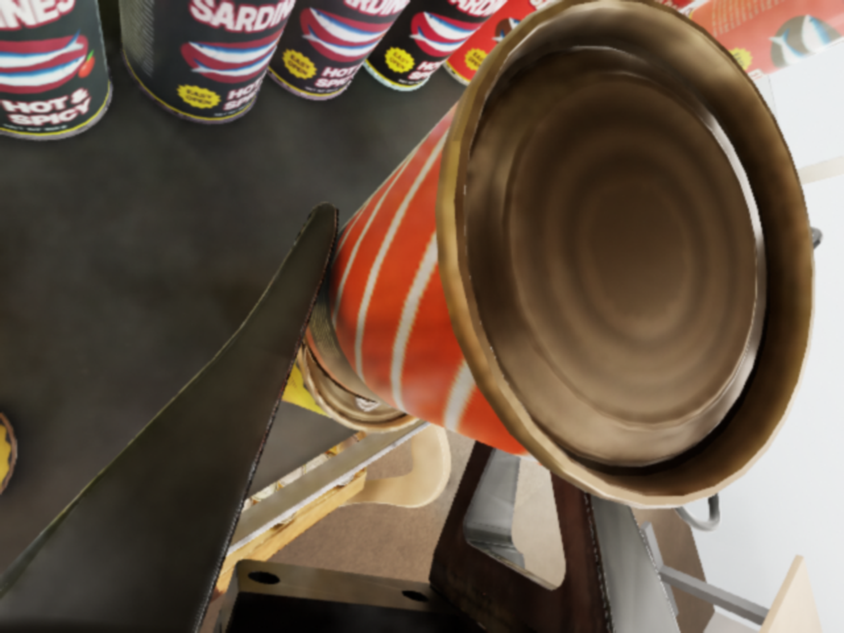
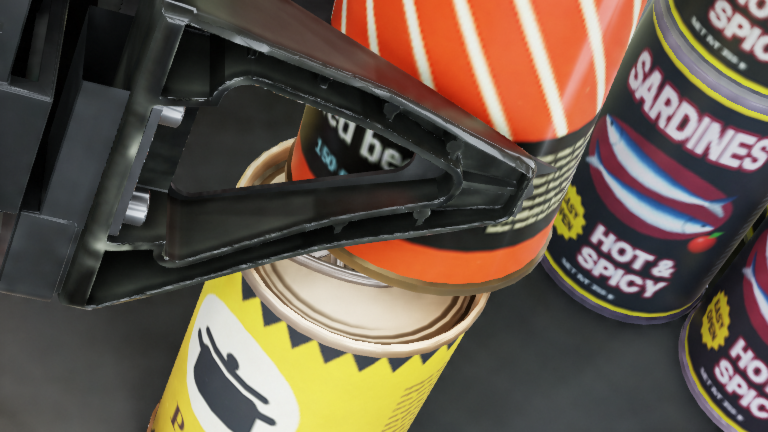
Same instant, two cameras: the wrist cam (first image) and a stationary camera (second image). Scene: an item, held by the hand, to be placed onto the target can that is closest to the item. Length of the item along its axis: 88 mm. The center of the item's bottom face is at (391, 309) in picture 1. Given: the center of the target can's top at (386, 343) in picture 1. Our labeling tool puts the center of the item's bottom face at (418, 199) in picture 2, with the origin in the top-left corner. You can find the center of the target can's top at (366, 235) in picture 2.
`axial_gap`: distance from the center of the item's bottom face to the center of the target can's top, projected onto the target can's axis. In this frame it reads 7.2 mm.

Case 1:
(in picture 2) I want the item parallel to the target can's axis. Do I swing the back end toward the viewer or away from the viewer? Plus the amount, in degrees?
7 degrees toward

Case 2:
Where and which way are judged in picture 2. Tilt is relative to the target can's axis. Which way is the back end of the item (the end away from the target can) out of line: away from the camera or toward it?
Away from the camera

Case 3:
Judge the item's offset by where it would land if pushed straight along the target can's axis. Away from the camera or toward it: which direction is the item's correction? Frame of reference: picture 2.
Toward the camera.

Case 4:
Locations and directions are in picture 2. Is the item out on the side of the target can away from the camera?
Yes

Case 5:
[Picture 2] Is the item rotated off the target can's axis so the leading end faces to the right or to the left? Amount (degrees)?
6 degrees right

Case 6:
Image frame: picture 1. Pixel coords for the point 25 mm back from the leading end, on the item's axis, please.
(427, 301)

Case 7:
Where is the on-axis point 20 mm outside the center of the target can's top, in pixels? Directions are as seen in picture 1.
(422, 343)

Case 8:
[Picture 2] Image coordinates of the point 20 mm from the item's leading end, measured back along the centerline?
(445, 121)

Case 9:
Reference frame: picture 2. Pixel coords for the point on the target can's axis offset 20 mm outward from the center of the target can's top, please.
(396, 170)

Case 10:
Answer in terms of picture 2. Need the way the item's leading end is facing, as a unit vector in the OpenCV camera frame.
[-0.24, 0.72, 0.65]

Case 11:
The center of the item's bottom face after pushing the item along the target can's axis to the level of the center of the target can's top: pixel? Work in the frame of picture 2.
(407, 221)

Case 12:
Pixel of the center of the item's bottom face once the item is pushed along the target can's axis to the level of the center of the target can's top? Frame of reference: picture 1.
(380, 311)
